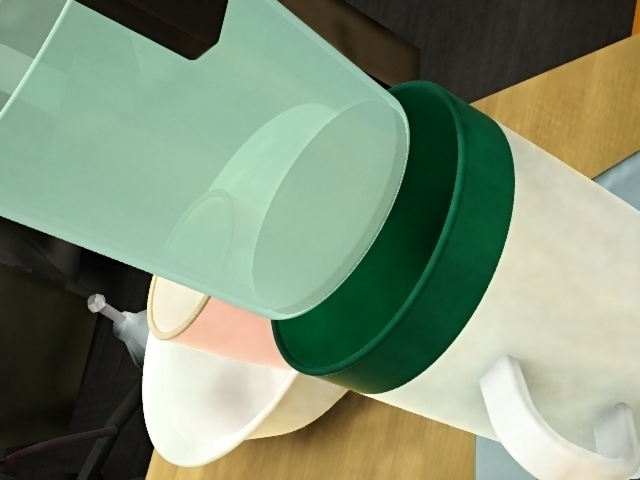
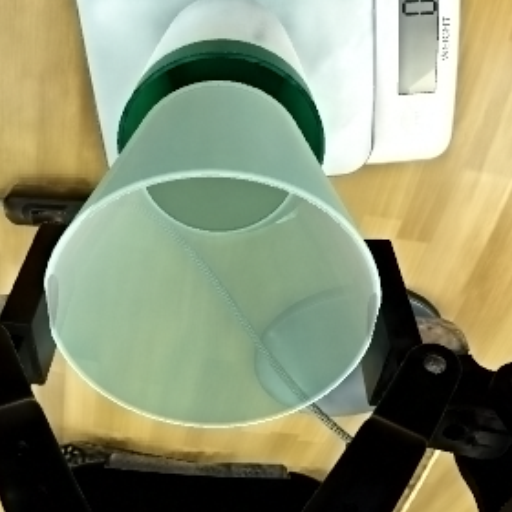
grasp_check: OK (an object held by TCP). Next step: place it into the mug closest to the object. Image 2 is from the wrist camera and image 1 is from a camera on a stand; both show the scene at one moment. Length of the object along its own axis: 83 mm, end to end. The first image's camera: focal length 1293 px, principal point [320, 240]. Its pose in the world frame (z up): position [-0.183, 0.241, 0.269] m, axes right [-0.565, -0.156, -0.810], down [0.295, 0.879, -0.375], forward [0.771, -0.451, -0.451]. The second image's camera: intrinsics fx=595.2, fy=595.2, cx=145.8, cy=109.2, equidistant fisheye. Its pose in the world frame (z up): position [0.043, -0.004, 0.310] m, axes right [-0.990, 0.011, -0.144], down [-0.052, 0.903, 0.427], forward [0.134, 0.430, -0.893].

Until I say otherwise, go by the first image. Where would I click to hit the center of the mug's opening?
[358, 224]

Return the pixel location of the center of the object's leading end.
[330, 207]

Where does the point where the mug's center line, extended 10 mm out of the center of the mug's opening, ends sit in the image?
[323, 207]

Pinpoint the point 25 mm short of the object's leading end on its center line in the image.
[242, 157]

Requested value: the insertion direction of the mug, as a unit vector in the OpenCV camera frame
[0.81, 0.38, 0.45]

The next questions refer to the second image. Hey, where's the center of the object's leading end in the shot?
[218, 160]

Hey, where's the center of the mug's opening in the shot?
[220, 151]

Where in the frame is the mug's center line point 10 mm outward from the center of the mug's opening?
[219, 166]

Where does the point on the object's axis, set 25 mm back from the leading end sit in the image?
[217, 196]

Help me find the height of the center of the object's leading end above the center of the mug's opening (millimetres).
8

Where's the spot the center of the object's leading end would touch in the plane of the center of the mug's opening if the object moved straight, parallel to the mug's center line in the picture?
[219, 149]

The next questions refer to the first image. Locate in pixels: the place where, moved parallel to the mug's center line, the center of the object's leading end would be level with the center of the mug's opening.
[357, 220]

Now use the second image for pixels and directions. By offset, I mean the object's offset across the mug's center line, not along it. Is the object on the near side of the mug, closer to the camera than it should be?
Yes

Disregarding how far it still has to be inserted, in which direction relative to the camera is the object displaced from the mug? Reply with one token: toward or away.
toward

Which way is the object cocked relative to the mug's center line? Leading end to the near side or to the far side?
Far side

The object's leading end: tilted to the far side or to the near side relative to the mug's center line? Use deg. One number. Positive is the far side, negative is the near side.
+4

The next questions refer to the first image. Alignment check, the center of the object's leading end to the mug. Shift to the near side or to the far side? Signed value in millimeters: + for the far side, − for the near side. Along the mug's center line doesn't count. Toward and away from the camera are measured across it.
-1

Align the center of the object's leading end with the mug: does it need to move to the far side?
No
